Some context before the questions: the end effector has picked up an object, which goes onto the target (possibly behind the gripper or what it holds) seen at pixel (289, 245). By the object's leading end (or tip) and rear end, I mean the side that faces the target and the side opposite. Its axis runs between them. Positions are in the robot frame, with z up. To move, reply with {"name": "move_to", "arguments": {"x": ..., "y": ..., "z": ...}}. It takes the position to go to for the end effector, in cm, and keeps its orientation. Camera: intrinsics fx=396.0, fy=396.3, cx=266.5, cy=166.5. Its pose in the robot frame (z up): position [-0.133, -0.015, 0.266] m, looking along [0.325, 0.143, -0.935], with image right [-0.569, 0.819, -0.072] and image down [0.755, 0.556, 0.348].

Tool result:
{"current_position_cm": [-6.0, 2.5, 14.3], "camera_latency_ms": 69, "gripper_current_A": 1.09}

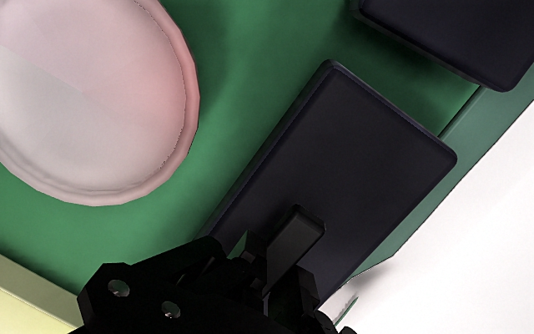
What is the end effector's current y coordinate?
2.5
